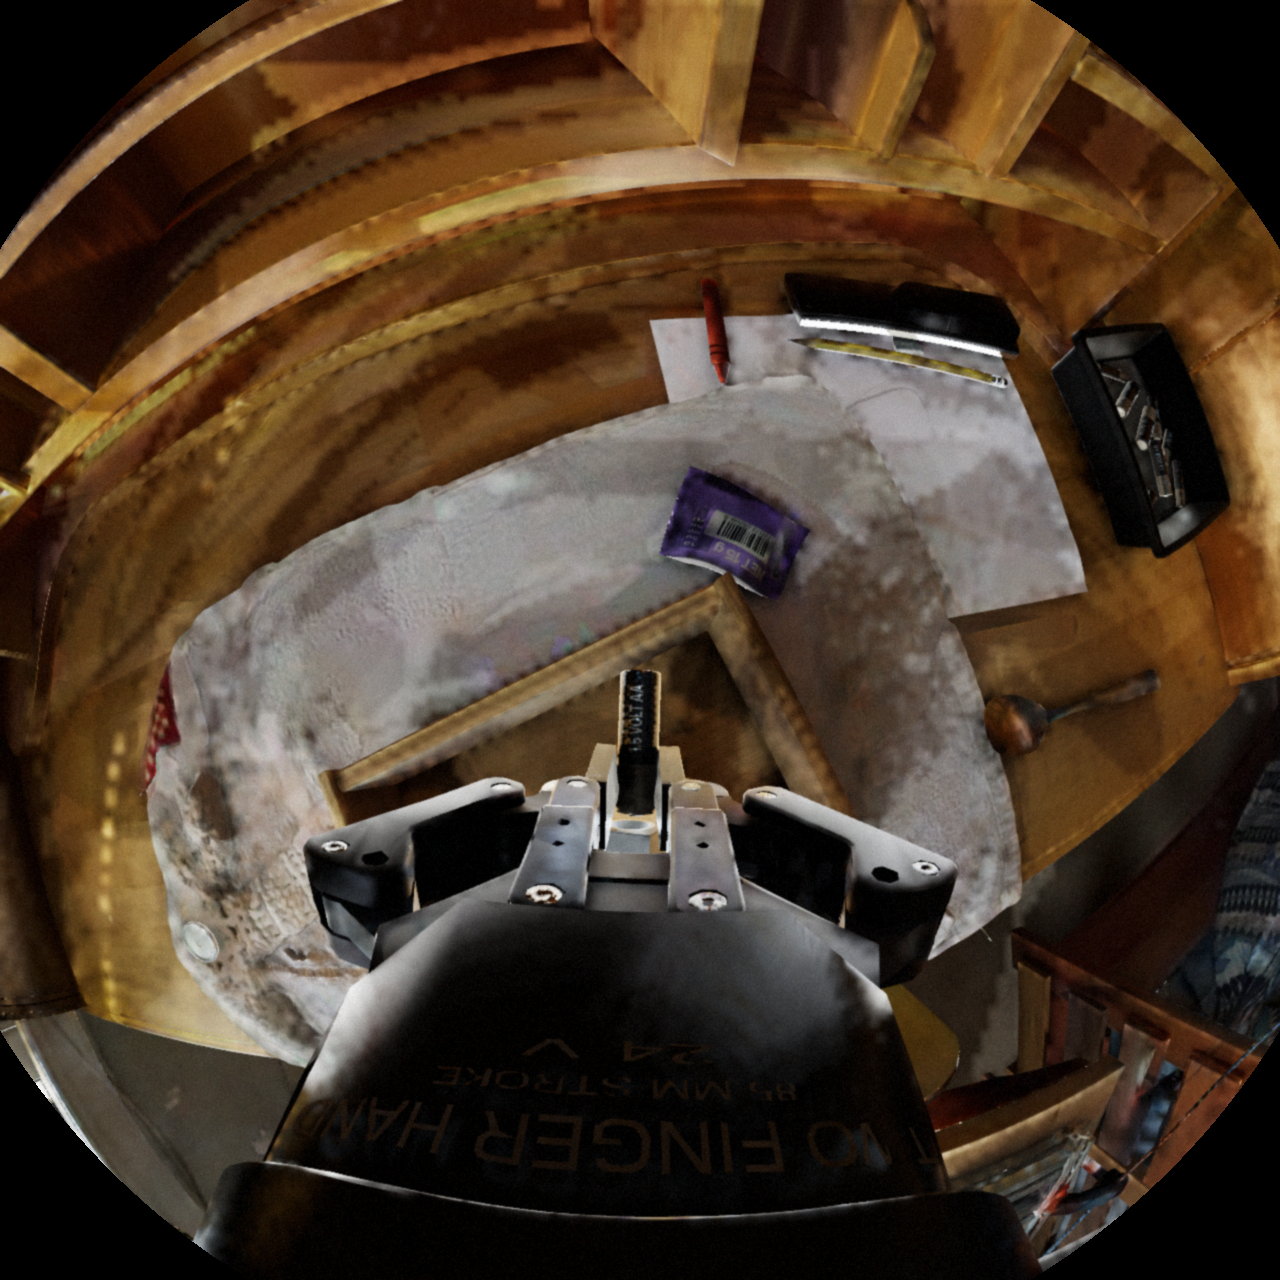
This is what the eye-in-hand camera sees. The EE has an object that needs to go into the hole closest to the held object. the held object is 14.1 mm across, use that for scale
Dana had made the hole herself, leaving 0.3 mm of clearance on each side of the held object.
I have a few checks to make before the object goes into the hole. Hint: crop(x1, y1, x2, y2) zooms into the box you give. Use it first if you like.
crop(560, 660, 750, 850)
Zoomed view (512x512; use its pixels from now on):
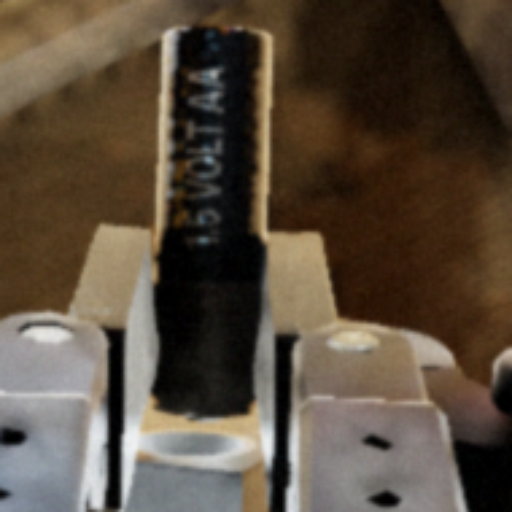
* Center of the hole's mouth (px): (187, 443)
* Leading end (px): (204, 419)
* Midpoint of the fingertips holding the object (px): (208, 304)
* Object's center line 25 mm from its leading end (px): (211, 228)
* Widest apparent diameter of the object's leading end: 106 px
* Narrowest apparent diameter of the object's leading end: 16 px
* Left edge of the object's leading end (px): (151, 417)
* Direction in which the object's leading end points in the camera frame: [-0.03, 0.98, -0.18]
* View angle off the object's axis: 81 deg
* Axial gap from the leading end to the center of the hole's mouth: 3.1 mm
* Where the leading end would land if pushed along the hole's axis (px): (204, 442)
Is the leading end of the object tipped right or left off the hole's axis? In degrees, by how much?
1 deg left
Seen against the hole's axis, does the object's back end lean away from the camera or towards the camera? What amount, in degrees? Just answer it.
3 deg away
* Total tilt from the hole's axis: 3 deg
